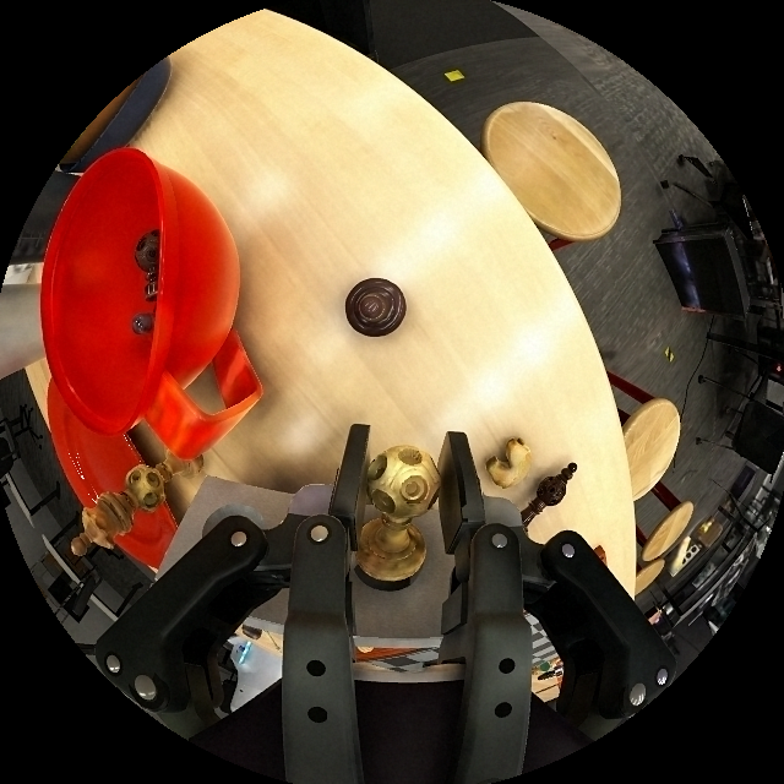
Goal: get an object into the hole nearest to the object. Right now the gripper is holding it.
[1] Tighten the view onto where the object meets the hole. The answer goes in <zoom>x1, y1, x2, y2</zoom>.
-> <zoom>280, 420, 490, 630</zoom>
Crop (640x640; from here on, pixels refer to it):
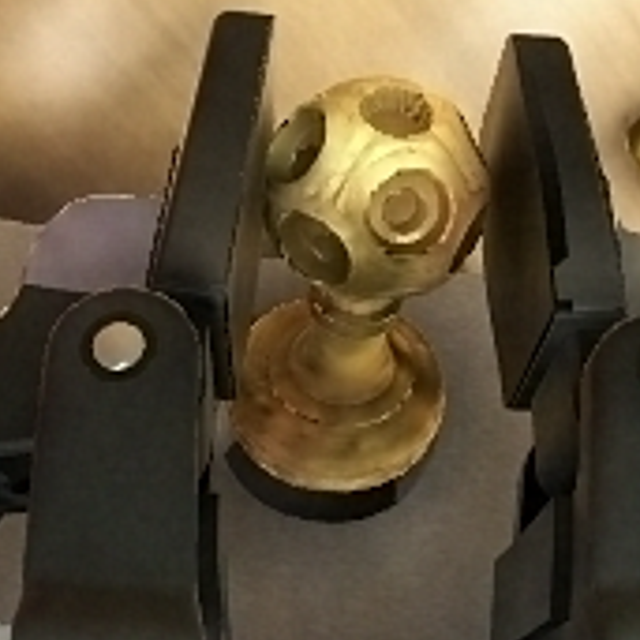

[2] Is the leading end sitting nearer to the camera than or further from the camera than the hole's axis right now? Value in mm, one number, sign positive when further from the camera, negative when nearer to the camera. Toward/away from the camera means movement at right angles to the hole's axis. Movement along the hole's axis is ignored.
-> 0

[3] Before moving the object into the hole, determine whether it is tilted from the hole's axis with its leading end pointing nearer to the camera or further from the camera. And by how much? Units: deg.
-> Nearer, 7°

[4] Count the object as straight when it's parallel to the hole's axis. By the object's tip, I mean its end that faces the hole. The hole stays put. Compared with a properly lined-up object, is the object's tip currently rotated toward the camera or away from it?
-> The tip is rotated 7° toward the camera.

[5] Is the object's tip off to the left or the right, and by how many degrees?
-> The right, 3°

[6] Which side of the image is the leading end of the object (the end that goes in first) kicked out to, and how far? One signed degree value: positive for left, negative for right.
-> -3°

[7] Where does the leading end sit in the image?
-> [332, 405]

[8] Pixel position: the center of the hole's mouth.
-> [328, 420]

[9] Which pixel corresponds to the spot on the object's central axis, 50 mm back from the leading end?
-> [385, 161]

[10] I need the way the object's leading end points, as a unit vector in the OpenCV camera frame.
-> [-0.12, 0.91, 0.41]

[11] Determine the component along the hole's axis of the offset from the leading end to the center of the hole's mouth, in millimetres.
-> 5 mm

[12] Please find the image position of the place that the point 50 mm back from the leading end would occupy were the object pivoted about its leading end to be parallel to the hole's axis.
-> [394, 206]

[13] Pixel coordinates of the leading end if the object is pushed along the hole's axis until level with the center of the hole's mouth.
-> [328, 418]
